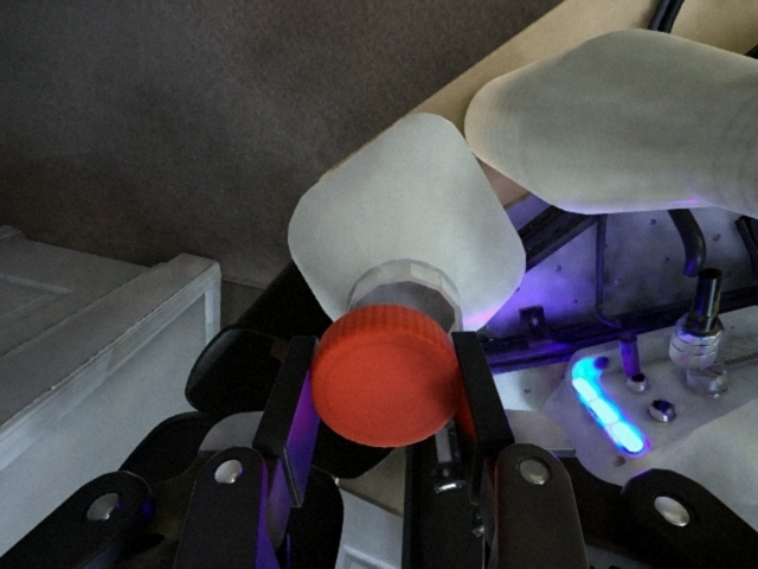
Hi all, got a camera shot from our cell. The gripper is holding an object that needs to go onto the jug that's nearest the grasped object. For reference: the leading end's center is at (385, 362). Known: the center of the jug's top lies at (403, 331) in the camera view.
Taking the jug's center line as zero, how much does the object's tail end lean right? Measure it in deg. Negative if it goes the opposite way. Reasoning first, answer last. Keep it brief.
Leading end at (385, 362)
10 mm back along its center line: (384, 386)
If it were straight, that would be at (382, 386)
The difference has a component of 2.0 px right
At about 3.8 px/mm, that's 2.0 / 3.8 = 0.5 mm
Its tail end leans asin(0.5 / 10) = 3° that way, so its leading end points left
So: 3
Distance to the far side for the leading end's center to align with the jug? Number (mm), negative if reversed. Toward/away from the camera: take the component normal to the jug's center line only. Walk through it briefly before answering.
Leading end at (385, 362), jug at (403, 331)
Gap along the axis ≈ 3.3 mm
Pushed straight on, it lands at (386, 356)
Its miss has a component of 26.3 px to the far side
Scale that way ≈ 2.86 px/mm
Offset = 26.3 / 2.86 = 9.2 mm
So: -9.2
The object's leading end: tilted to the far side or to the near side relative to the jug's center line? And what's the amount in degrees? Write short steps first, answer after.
Leading end at (385, 362)
10 mm back along its center line: (384, 386)
If it were straight, that would be at (382, 386)
The difference has a component of 0.5 px to the near side
At about 2.96 px/mm, that's 0.5 / 2.96 = 0.2 mm
Its tail end leans asin(0.2 / 10) = 1° that way, so its leading end points to the far side
So: 1° to the far side
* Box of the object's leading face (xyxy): [316, 302, 454, 414]
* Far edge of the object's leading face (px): (382, 415)
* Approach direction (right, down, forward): [0.08, -0.43, 0.90]
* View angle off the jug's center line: 33°
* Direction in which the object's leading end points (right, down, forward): [0.03, -0.41, 0.91]
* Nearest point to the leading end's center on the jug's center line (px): (403, 337)
